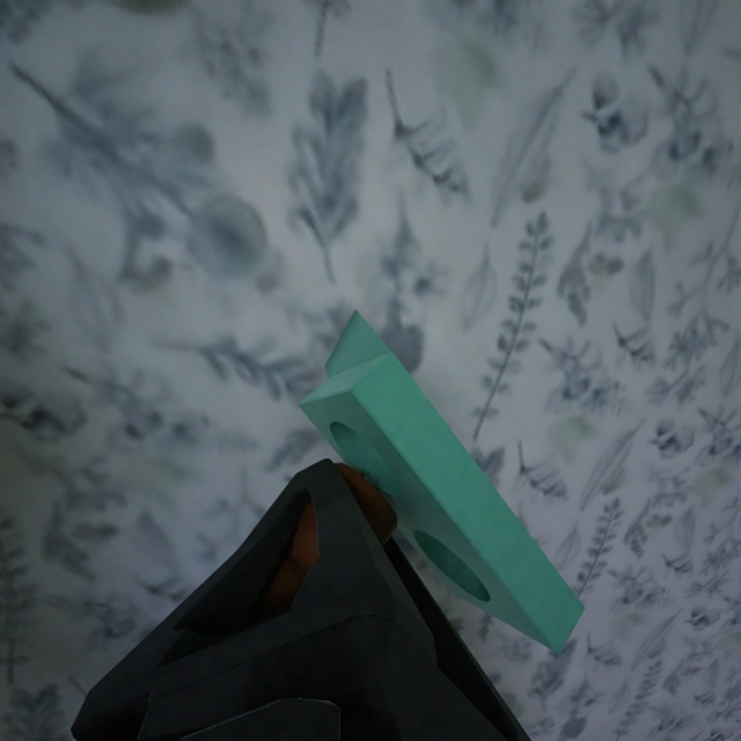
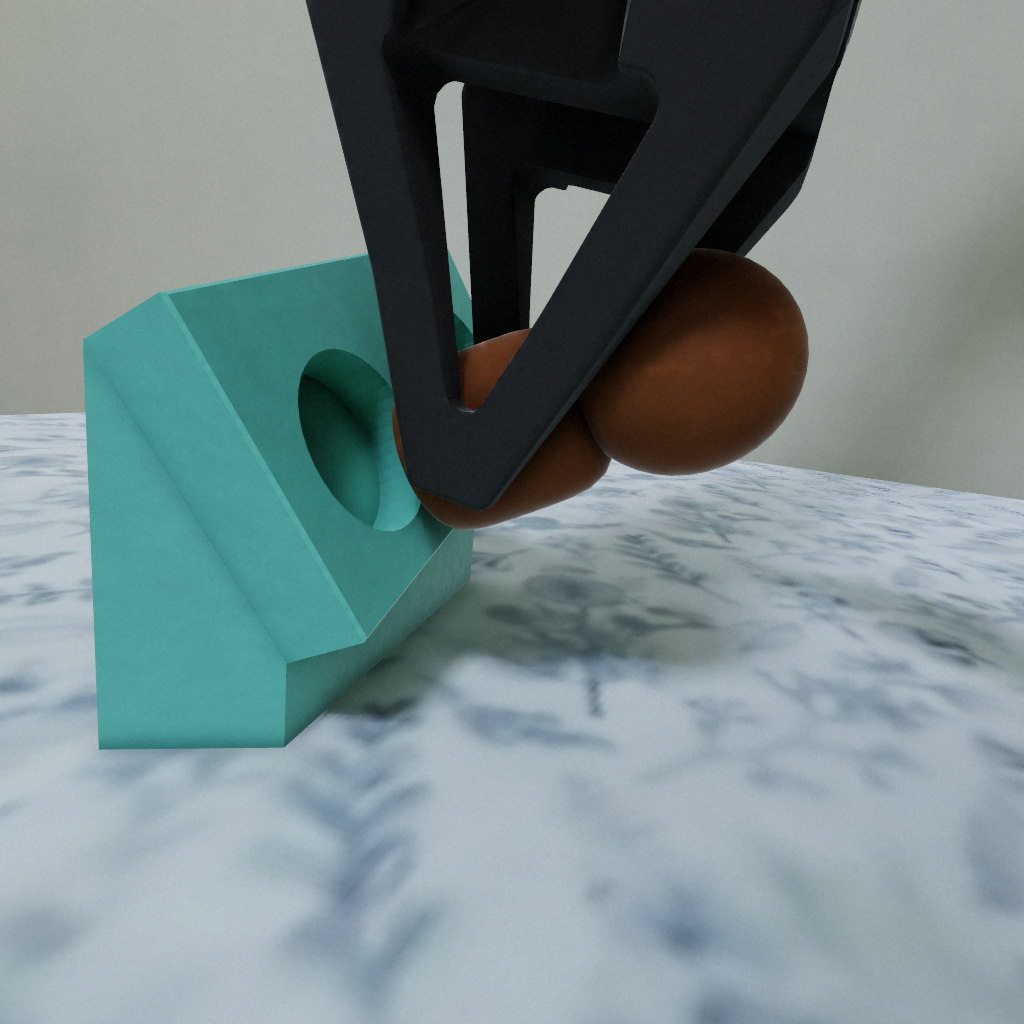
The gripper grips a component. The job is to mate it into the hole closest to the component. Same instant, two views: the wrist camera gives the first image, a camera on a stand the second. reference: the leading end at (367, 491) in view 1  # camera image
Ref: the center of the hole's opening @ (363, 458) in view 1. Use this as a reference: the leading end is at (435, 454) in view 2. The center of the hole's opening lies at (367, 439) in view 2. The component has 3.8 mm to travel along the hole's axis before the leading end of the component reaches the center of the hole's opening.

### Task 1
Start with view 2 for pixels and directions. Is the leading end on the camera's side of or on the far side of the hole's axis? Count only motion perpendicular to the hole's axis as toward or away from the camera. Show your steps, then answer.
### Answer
View 2: leading end at (435, 454), hole at (367, 439)
View 1: leading end at (367, 491), hole at (363, 458)
Let g be the gap along the axis, d the offset away from view 2's camera, and s the offset downward in view 2
s ≈ 6.9 mm
In view 2 it looks 10.4 mm out along the axis: 0.84 g + 0.54 d - 0.02 s = 10.4
In view 1 it looks 8.8 mm across the axis (right is positive): 0.89 d - 0.46 s = 8.8
Solving: g = 3.9 mm, d = 13.5 mm
Answer: far side
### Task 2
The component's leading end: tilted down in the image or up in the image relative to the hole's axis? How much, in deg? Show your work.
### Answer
Leading end at (435, 454)
50 mm back along its center line: (696, 361)
If it were straight, that would be at (693, 355)
The difference has a component of 7.3 px down in the image
At about 6.23 px/mm, that's 7.3 / 6.23 = 1.2 mm
Its rear end leans asin(1.2 / 50) = 1° that way, so its leading end points up in the image
Answer: up, 1°
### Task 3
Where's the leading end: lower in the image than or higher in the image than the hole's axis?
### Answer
lower
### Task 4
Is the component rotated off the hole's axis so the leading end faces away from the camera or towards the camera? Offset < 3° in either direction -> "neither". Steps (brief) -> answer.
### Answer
Leading end at (435, 454)
50 mm back along its center line: (696, 361)
If it were straight, that would be at (693, 355)
The difference has a component of 1.5 px away from the camera
At about 0.71 px/mm, that's 1.5 / 0.71 = 2.1 mm
Its rear end leans asin(2.1 / 50) = 2° that way, so its leading end points towards the camera
Answer: neither
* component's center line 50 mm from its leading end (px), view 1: (257, 613)
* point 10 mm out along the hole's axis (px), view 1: (342, 480)
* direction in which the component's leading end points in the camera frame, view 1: [0.67, -0.64, 0.38]
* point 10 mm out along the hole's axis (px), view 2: (415, 419)
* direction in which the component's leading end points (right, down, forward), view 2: [-0.89, 0.27, 0.36]
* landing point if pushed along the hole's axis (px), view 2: (418, 460)
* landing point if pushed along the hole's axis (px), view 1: (374, 483)
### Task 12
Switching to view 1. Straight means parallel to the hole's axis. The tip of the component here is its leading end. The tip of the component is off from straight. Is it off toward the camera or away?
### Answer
toward
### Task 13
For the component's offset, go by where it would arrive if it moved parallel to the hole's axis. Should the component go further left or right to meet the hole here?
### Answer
left
